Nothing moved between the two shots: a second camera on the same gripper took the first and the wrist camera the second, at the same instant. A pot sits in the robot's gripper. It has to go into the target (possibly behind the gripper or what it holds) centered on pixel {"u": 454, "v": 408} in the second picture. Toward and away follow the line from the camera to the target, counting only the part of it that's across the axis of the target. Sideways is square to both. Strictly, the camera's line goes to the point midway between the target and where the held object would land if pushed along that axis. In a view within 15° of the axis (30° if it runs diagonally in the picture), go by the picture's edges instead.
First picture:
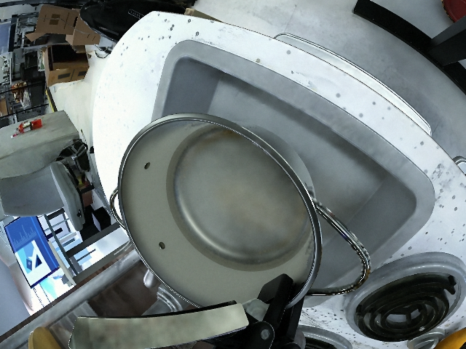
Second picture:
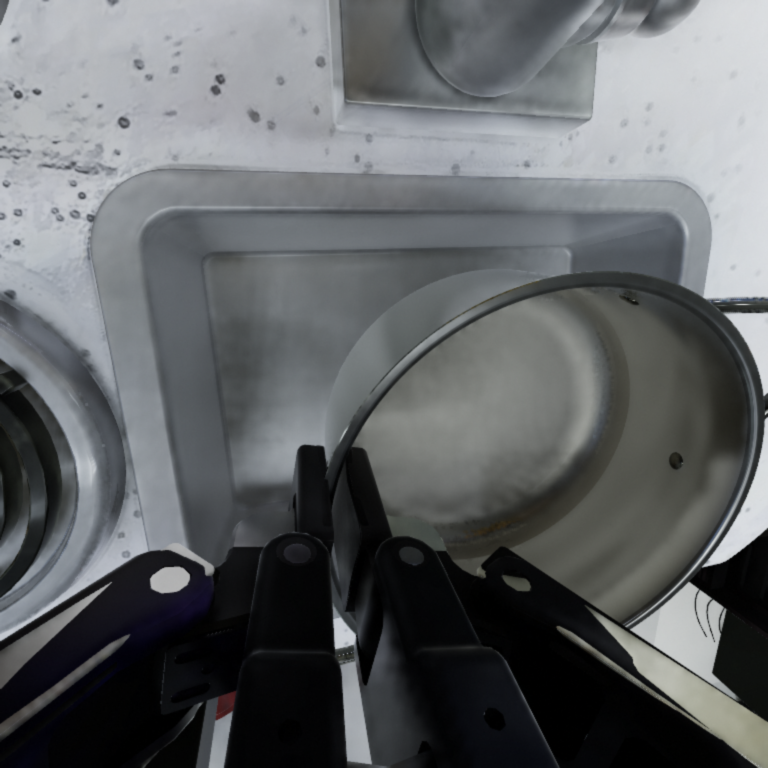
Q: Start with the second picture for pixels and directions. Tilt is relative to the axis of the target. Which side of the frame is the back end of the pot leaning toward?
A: Left
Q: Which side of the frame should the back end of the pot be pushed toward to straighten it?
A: Right
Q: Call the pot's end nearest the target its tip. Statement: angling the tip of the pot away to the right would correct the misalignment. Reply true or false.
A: false
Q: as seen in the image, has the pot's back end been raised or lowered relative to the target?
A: it's been lowered.
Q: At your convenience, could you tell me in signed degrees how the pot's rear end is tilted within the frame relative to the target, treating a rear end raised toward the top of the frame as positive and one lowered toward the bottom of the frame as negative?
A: -8°
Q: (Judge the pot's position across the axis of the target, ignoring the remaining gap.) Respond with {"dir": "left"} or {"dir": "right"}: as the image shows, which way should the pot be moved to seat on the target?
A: {"dir": "left"}
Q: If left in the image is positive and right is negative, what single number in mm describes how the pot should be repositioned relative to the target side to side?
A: +1.8 mm
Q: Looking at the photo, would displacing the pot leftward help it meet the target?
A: Yes
